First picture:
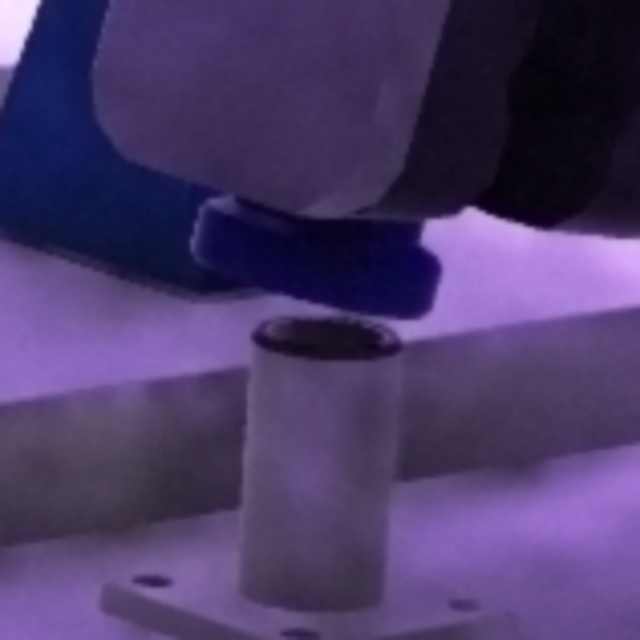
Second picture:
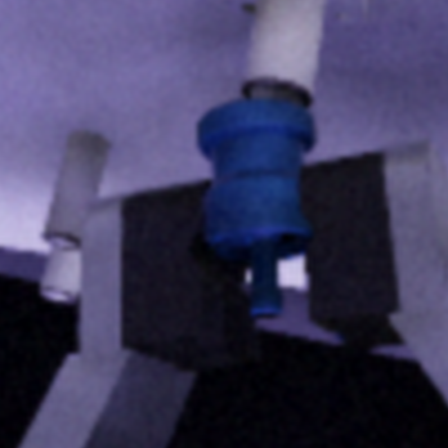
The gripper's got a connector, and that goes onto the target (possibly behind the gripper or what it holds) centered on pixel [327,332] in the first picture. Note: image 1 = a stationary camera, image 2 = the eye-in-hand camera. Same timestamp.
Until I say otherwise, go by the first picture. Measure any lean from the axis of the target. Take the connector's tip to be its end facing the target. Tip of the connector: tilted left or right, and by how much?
Left by 10°
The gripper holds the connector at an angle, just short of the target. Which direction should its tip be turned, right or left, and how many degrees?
Right, 10 degrees
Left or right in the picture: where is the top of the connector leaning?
Right
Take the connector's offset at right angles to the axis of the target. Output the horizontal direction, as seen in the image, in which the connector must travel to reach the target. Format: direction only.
right
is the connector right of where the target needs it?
no
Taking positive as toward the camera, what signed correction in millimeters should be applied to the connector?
-1.7 mm
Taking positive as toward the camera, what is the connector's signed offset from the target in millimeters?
+1.7 mm
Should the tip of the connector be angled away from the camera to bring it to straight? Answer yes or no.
yes
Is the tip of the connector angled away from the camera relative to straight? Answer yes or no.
no
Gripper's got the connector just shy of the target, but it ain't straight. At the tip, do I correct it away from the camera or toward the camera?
Away
